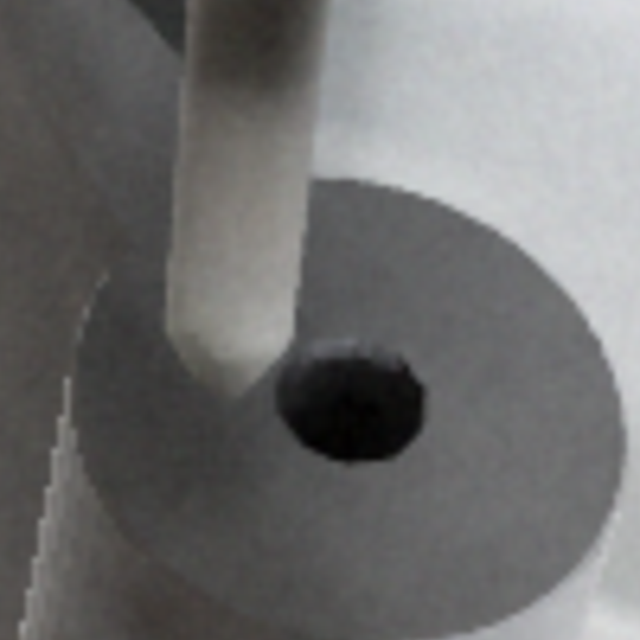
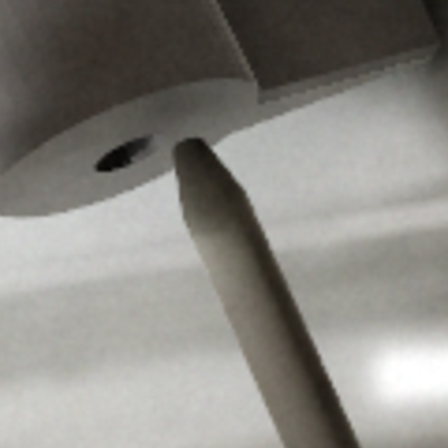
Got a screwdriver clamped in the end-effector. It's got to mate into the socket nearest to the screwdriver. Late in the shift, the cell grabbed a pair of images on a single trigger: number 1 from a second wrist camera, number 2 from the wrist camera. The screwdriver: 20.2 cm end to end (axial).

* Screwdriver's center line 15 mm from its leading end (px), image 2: (252, 291)
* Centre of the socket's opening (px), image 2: (131, 153)
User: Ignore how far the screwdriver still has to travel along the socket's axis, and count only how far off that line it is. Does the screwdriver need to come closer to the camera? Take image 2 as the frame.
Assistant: No.
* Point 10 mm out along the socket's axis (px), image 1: (382, 269)
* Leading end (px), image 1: (223, 369)
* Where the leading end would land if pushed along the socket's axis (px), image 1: (215, 406)
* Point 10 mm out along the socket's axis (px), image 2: (181, 248)
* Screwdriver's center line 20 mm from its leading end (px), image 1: (244, 191)
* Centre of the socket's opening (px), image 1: (351, 400)
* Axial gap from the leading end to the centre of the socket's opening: 2.9 mm
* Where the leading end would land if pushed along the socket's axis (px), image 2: (173, 118)
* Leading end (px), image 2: (188, 147)
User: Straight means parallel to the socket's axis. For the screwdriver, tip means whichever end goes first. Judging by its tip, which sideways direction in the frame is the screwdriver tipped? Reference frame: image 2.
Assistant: Right
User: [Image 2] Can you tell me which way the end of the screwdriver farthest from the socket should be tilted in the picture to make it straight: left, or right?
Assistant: Right
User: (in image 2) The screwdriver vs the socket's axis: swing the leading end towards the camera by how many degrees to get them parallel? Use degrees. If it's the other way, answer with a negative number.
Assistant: +15.1
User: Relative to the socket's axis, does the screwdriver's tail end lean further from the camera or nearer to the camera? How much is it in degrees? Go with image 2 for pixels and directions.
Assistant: 15.1° nearer
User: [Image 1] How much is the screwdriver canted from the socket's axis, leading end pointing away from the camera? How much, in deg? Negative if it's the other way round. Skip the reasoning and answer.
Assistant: +15.6
